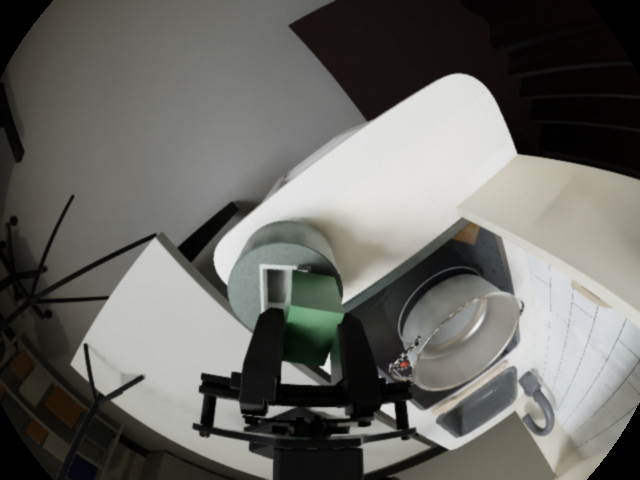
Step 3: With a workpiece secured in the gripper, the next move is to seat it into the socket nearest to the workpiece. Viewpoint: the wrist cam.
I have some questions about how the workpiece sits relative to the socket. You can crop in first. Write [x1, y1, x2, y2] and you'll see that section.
[230, 220, 390, 380]
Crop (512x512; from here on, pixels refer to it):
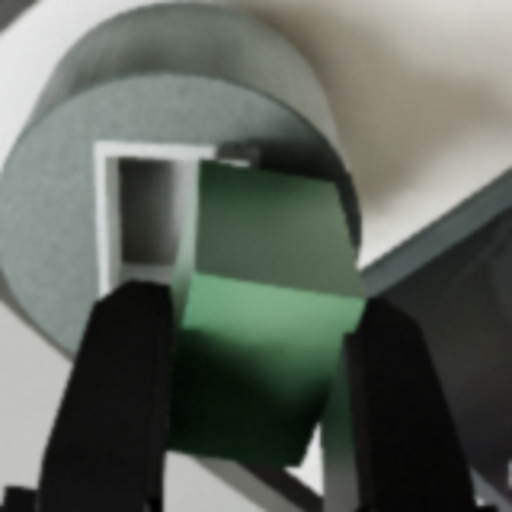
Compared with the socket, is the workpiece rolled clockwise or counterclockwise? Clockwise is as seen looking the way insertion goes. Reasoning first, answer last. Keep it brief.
Across its leading end, its midline runs from [179, 243] to [308, 266]
Matched to the socket, that would run from [178, 253] to [310, 257]
So it's rolled about 10° clockwise
Answer: Clockwise
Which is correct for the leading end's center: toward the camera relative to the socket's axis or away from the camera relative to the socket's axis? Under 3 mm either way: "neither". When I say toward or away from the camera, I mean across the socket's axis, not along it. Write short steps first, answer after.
Leading end at [245, 255], socket at [175, 247]
Gap along the axis ≈ 4.3 mm
Pushed straight in, it lands at [244, 243]
Its miss has a component of 4.6 px toward the camera
Scale that way ≈ 4.14 px/mm
Offset = 4.6 / 4.14 = 1.1 mm
Answer: neither
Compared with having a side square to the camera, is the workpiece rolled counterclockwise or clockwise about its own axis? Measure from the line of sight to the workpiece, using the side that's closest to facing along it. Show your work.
Across its leading end, its midline runs from [179, 243] to [308, 266]
Square to the camera, that would run from [179, 258] to [311, 251]
So it's rolled about 15° clockwise
Answer: Clockwise
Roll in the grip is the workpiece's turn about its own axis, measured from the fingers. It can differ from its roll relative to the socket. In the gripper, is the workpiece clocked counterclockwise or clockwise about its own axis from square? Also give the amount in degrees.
Clockwise, 7°
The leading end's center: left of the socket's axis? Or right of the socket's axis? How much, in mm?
Right, 13.8 mm
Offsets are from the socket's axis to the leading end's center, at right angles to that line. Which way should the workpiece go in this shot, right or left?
It should go left.
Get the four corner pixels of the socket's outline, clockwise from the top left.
[105, 155], [248, 162], [238, 326], [110, 320]
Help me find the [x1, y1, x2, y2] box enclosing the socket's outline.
[105, 155, 248, 326]
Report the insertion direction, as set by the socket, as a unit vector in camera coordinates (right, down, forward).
[-0.08, -0.35, 0.93]
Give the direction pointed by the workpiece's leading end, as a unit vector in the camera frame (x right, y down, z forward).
[-0.08, -0.34, 0.94]
